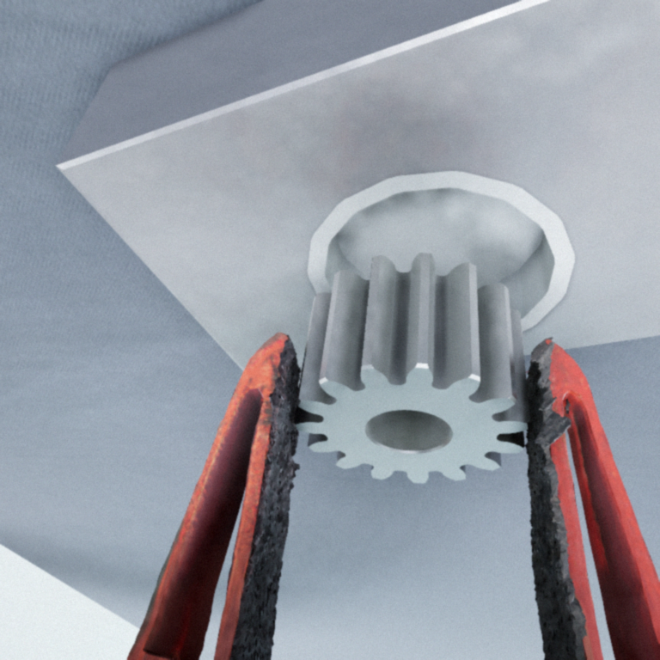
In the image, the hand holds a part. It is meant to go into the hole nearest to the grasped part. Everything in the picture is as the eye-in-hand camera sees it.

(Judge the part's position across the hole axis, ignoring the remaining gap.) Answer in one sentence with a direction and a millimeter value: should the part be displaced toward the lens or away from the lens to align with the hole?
It should be displaced 1 mm toward the lens.

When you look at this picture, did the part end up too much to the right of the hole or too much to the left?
left

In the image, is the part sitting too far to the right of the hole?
No

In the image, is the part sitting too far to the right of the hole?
No
